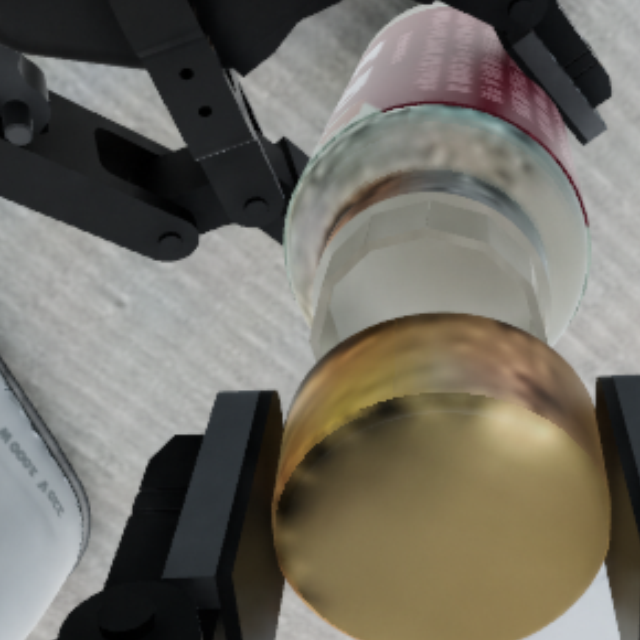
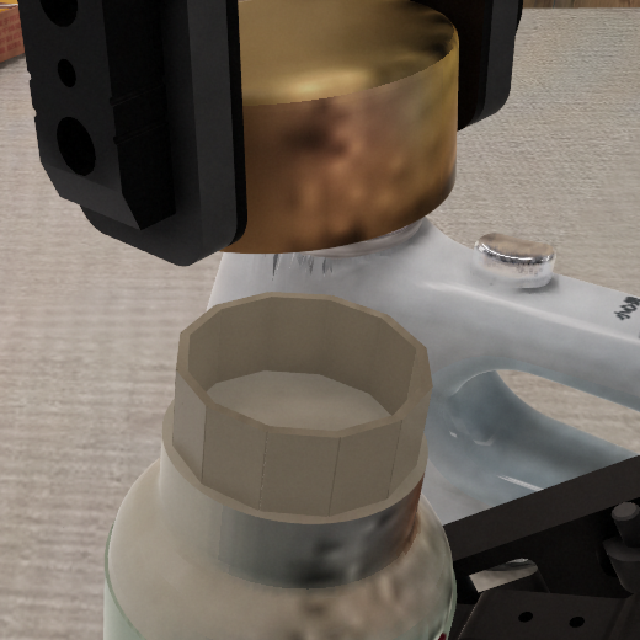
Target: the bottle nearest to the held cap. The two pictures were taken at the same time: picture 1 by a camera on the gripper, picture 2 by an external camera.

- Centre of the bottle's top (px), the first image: (428, 340)
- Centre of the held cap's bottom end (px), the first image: (443, 446)
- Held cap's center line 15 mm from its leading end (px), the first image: (443, 520)
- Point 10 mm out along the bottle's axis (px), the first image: (425, 368)
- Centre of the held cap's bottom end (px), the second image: (284, 184)
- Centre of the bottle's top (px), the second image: (302, 358)
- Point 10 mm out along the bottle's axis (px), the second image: (309, 296)
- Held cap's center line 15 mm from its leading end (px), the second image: (279, 67)
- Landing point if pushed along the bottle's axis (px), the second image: (268, 353)
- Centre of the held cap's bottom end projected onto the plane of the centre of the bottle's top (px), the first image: (447, 364)
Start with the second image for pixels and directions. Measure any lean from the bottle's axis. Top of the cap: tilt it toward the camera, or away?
Toward
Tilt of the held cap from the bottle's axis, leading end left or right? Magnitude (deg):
Right, 6.9°
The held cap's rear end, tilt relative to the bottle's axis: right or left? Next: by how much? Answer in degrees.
Left, 6.9°
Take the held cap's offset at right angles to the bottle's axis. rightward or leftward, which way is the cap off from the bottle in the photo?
leftward
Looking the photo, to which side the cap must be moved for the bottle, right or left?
Right
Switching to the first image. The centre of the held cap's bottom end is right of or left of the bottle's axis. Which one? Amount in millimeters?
Right, 3.1 mm
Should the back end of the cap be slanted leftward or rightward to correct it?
It should be slanted leftward.
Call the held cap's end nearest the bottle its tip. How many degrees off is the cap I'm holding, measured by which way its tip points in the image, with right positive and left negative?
-2.2°
